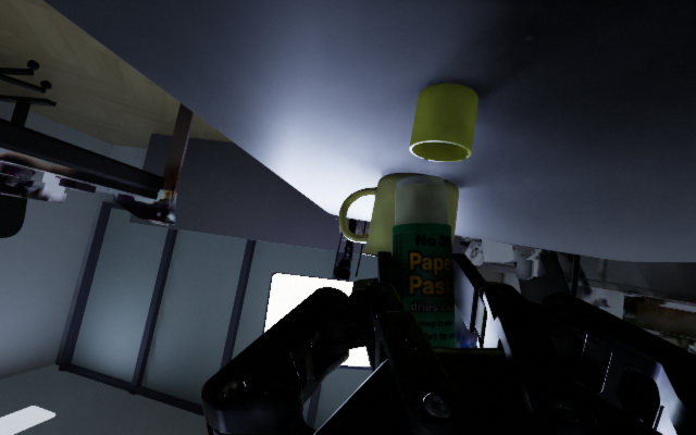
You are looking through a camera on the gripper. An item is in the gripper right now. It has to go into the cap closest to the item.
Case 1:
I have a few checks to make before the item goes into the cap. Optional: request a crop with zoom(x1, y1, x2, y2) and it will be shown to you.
zoom(240, 90, 560, 410)
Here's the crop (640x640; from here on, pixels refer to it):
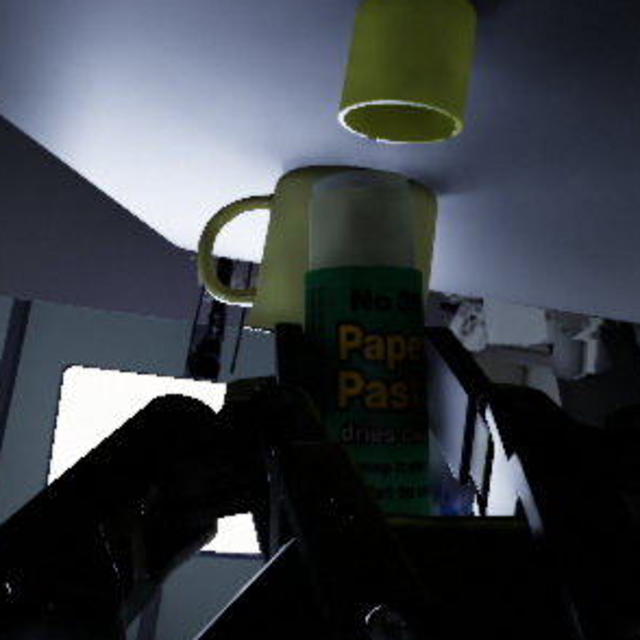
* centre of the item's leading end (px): (359, 182)
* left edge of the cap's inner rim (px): (343, 118)
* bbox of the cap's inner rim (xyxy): [343, 103, 456, 142]
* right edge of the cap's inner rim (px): (456, 129)
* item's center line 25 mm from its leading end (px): (362, 275)
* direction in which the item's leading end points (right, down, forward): [0.02, -0.98, 0.18]
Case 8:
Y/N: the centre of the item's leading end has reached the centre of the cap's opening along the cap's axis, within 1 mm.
no
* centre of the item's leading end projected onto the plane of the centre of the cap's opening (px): (367, 132)
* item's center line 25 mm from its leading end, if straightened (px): (345, 275)
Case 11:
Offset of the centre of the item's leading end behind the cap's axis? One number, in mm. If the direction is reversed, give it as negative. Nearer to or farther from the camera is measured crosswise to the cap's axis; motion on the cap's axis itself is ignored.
8.5
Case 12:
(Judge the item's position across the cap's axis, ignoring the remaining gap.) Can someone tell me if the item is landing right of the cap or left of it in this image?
It's landing left of it.
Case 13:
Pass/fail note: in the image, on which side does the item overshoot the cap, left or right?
Left
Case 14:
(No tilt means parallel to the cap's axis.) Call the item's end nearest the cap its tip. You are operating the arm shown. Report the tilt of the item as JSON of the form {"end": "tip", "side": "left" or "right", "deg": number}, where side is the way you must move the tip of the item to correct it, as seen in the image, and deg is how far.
{"end": "tip", "side": "right", "deg": 10}
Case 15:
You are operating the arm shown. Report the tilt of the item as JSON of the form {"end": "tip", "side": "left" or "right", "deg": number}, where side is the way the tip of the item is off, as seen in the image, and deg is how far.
{"end": "tip", "side": "left", "deg": 10}
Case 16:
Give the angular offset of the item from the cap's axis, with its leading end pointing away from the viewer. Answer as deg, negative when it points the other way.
2
